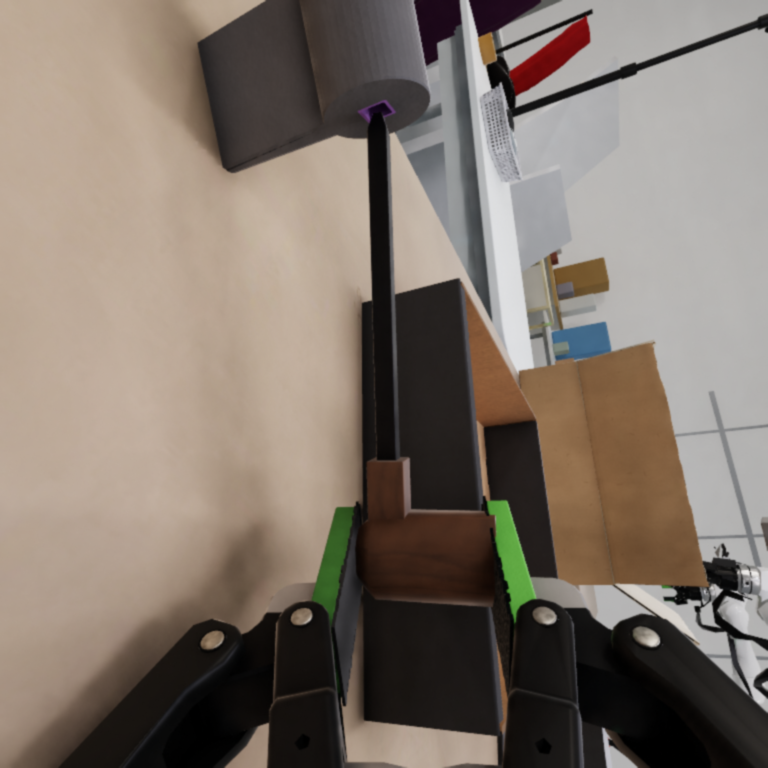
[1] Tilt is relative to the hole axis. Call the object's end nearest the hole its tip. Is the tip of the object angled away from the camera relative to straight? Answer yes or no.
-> yes
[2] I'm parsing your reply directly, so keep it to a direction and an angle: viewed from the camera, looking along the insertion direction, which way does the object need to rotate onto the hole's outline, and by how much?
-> counterclockwise 9°
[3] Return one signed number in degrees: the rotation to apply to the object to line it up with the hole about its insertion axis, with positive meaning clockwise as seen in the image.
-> -9
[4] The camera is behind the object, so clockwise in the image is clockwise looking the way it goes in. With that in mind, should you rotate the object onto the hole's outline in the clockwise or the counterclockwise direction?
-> Rotate it in the counterclockwise direction.
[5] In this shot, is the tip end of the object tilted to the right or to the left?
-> It's tilted to the right.
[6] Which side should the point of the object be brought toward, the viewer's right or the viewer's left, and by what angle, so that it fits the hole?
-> The viewer's left, 9°
